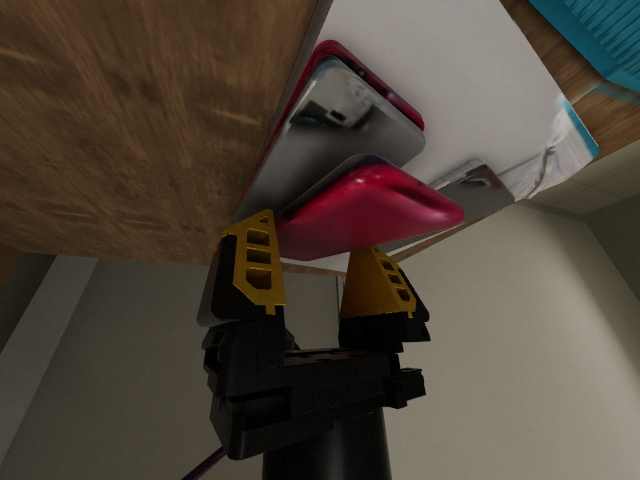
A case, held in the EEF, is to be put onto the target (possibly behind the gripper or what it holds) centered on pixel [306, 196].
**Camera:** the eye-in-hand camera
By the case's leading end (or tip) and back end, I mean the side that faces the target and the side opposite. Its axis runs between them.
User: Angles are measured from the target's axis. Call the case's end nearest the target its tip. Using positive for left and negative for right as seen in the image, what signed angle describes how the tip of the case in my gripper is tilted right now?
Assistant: -4.9°
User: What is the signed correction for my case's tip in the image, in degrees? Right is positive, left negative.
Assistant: -4.9°
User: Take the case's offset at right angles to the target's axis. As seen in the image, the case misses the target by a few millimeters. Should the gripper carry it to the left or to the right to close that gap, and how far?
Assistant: To the left, 8.6 mm
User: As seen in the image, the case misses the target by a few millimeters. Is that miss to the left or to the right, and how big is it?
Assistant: To the right, 8.6 mm
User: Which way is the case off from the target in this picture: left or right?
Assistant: right
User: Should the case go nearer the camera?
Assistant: Yes
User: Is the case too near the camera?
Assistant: No
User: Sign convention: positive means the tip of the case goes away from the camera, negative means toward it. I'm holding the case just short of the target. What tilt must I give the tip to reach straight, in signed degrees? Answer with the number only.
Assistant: 9.8
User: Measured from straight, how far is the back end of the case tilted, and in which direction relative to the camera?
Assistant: 9.8°, away from the camera
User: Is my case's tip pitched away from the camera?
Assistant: No.
